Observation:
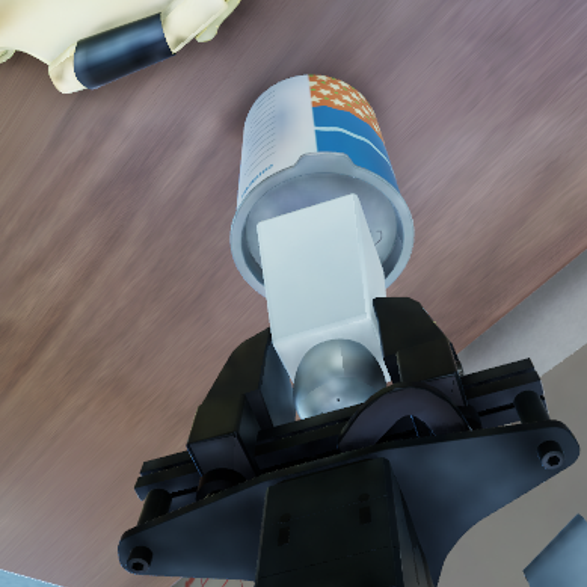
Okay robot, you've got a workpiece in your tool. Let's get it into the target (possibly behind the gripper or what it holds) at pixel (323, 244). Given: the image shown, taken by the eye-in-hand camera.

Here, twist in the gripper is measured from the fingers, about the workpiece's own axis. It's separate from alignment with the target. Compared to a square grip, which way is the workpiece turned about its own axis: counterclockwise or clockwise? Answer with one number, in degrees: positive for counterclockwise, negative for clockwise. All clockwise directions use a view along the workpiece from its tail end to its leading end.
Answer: 0
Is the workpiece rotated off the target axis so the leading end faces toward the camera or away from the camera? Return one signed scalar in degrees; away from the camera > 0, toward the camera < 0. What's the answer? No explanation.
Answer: 0
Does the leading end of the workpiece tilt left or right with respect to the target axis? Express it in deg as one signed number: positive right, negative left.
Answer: -1
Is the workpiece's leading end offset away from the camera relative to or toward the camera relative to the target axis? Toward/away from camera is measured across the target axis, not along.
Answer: toward
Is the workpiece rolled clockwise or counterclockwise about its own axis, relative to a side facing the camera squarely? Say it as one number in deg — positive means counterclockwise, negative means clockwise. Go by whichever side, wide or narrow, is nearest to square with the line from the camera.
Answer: 12
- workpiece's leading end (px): (322, 248)
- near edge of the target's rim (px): (317, 173)
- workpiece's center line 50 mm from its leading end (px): (334, 351)
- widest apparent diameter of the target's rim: 161 px
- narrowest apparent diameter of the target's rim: 130 px
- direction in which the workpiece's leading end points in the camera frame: [-0.10, -0.62, 0.78]
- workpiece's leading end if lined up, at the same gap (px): (324, 261)
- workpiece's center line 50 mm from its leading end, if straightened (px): (331, 351)
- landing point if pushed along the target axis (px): (320, 230)
